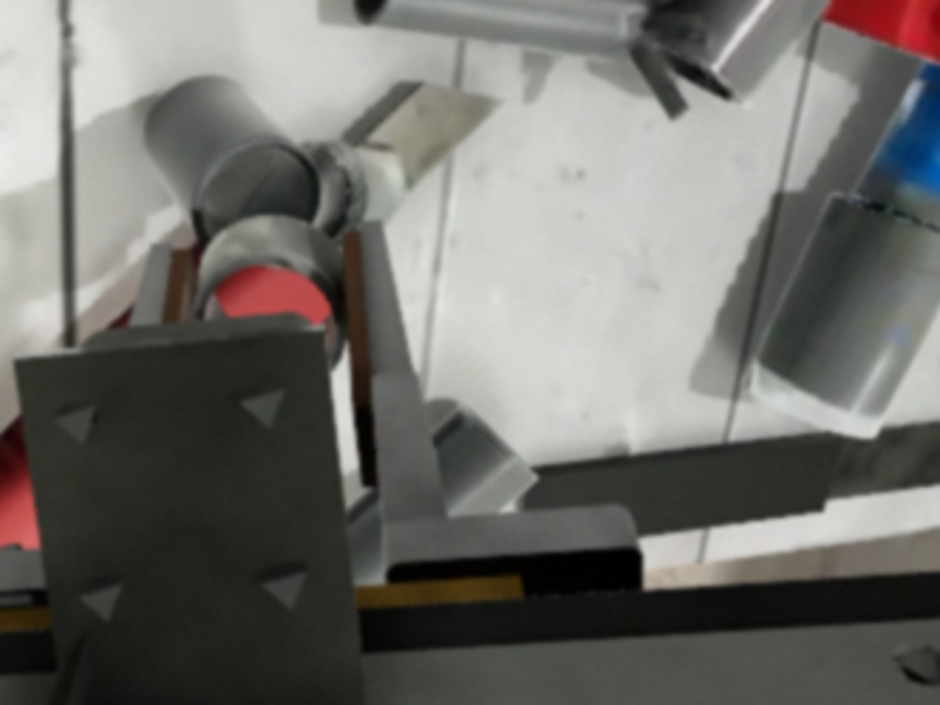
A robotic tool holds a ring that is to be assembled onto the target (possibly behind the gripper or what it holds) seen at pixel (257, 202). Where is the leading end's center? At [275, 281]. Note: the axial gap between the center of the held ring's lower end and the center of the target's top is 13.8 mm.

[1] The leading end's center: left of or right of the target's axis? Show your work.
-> Leading end at [275, 281], target at [257, 202]
Gap along the axis ≈ 13.8 mm
Pushed straight on, it lands at [251, 252]
Its miss has a component of 4.9 px left
Scale that way ≈ 5.22 px/mm
Offset = 4.9 / 5.22 = 0.9 mm
=> Left

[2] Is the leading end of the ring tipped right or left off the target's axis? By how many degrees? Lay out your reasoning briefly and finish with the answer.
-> Leading end at [275, 281]
10 mm back along its center line: [272, 304]
If it were straight, that would be at [293, 304]
The difference has a component of 20.2 px left
At about 5.68 px/mm, that's 20.2 / 5.68 = 3.6 mm
Its tail end leans asin(3.6 / 10) = 21° that way, so its leading end points right
=> Right, 21°

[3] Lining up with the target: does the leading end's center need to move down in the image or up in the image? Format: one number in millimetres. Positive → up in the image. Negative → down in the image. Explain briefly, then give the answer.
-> Leading end at [275, 281], target at [257, 202]
Gap along the axis ≈ 13.8 mm
Pushed straight on, it lands at [251, 252]
Its miss has a component of 49.2 px down in the image
Scale that way ≈ 5.05 px/mm
Offset = 49.2 / 5.05 = 9.7 mm
=> 9.7

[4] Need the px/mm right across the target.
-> 5.3

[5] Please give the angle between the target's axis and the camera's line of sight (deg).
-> 27°

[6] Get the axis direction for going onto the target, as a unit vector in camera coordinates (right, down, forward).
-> [-0.27, -0.37, 0.89]
